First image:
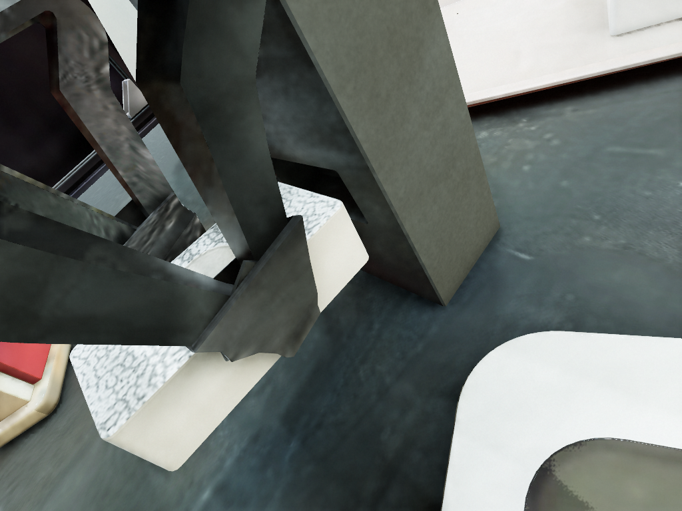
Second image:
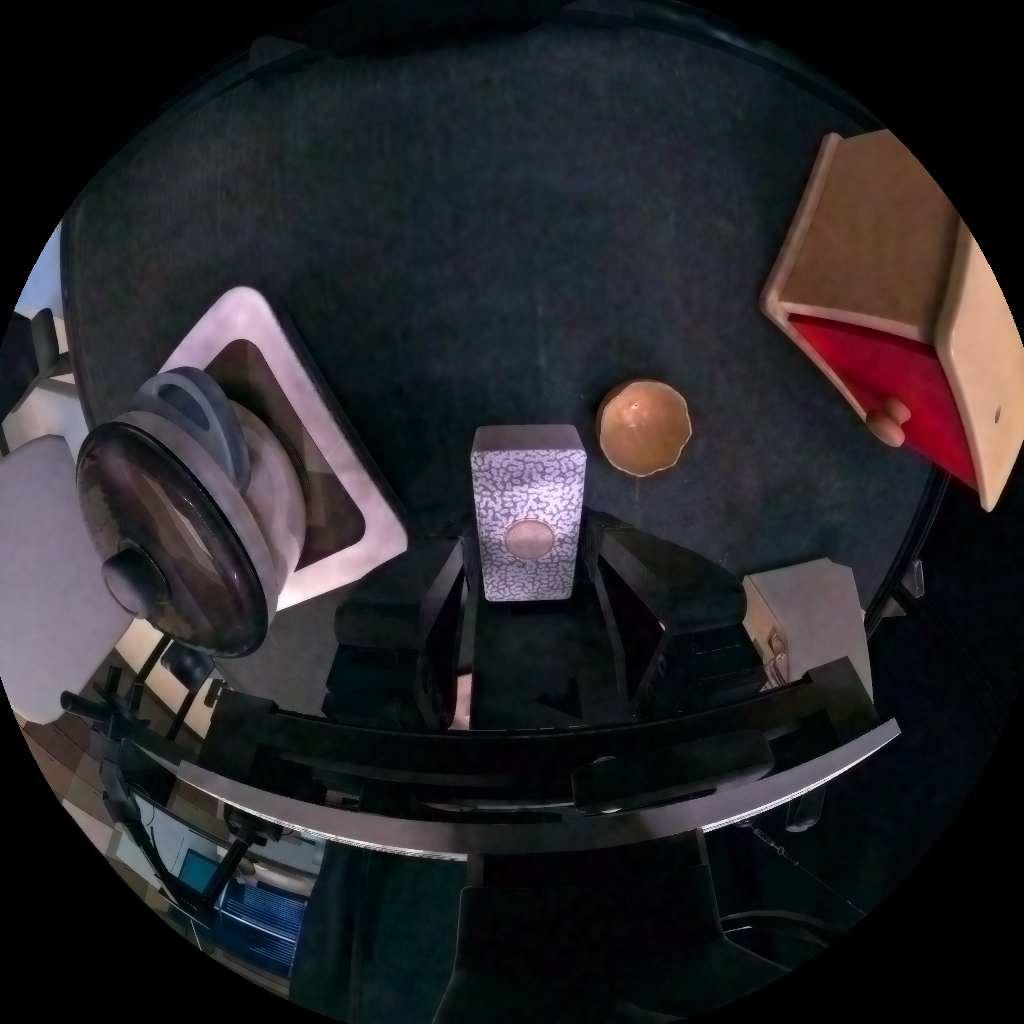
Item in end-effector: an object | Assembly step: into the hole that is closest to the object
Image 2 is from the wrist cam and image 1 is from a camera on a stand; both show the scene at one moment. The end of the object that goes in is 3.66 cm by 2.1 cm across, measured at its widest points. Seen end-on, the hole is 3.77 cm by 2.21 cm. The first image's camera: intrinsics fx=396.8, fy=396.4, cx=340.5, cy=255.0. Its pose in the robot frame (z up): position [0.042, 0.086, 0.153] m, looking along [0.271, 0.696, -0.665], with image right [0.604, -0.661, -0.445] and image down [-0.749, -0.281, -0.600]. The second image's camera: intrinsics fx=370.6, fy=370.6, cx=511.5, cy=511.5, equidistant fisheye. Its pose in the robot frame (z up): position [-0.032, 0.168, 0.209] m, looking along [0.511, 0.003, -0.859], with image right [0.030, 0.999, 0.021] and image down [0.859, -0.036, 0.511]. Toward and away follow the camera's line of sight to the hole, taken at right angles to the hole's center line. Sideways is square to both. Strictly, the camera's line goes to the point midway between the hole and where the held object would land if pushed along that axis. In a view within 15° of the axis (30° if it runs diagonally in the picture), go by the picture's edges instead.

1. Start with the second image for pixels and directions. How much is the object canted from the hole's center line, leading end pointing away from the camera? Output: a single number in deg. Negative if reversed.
5.9
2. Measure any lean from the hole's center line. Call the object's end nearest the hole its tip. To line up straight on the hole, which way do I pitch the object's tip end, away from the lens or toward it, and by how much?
Toward the lens, 5.9°
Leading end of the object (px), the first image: (317, 215)
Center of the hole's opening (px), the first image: (313, 188)
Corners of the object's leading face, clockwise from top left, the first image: (267, 177), (345, 199), (372, 257), (297, 226)
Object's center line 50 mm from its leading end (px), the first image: (183, 344)
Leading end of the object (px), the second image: (527, 583)
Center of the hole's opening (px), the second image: (549, 596)
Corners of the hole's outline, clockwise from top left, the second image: (508, 582), (585, 578), (594, 610), (509, 615)
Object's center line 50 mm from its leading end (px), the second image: (528, 488)
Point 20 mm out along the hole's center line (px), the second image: (551, 562)
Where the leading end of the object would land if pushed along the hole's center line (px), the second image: (527, 596)
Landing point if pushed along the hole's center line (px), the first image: (334, 195)
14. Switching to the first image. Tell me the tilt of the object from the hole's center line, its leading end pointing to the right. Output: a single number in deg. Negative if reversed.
5.1
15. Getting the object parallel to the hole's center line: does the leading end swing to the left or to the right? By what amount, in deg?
Left, 5.1 degrees
